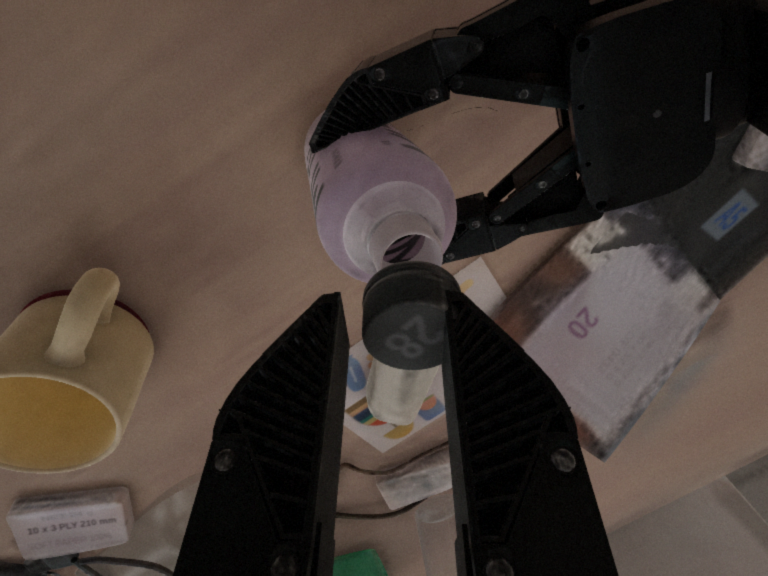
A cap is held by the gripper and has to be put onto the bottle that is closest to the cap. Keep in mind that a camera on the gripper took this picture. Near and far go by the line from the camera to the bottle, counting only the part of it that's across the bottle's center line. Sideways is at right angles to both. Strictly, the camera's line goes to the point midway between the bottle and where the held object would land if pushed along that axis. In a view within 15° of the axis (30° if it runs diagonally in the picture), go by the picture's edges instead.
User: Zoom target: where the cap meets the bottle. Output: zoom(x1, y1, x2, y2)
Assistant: zoom(300, 210, 480, 390)
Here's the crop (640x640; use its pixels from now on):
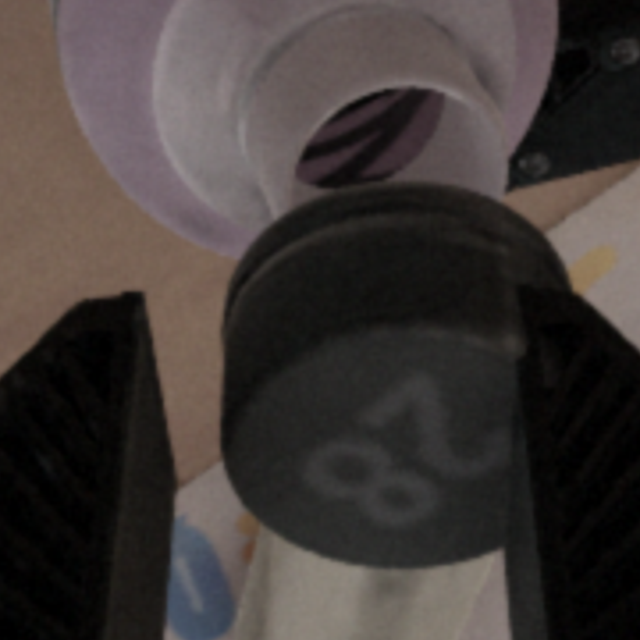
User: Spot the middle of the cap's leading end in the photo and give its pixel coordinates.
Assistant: (397, 315)
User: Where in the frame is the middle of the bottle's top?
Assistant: (396, 184)
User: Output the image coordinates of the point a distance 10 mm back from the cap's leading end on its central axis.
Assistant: (401, 396)
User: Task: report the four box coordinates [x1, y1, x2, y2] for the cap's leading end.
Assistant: [224, 176, 573, 435]
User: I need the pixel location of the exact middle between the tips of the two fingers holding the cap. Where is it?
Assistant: (398, 372)
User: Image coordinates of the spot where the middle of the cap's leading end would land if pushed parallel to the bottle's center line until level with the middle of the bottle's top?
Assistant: (341, 198)
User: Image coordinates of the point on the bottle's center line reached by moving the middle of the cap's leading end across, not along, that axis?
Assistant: (460, 300)
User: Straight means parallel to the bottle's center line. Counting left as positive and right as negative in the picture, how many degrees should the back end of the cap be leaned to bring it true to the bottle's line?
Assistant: -15°
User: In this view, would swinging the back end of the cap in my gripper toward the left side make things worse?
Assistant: Yes
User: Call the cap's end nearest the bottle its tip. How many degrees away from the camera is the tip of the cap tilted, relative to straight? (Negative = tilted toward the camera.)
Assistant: -3°
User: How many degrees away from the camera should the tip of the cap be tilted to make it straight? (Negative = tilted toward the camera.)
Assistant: 3°
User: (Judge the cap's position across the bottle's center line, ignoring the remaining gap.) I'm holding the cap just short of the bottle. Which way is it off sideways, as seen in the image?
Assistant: Left.
